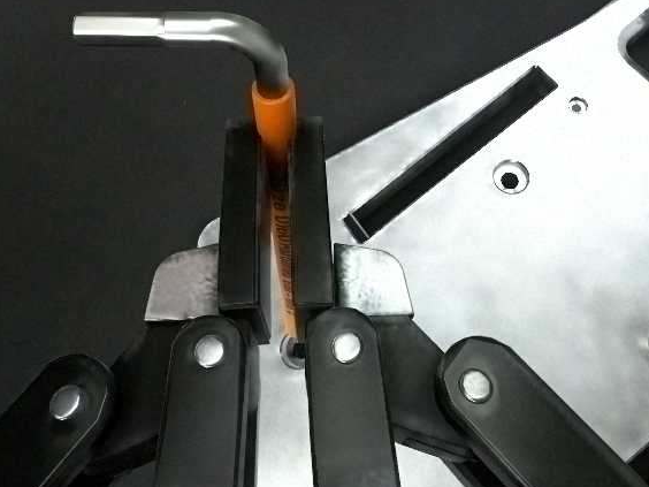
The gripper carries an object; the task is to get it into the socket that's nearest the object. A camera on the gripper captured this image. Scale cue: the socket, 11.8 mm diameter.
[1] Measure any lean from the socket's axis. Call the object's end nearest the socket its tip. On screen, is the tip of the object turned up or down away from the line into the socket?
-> down

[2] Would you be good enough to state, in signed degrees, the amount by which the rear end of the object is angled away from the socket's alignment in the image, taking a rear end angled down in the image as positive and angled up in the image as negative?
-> -17.4°

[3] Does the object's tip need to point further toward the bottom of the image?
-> No

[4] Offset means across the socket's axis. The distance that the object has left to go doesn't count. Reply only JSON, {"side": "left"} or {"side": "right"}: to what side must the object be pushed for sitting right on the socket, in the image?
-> {"side": "left"}

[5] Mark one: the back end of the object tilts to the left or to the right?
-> right

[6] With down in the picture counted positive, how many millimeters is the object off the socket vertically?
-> -4 mm

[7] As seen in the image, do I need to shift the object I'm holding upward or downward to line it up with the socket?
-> downward
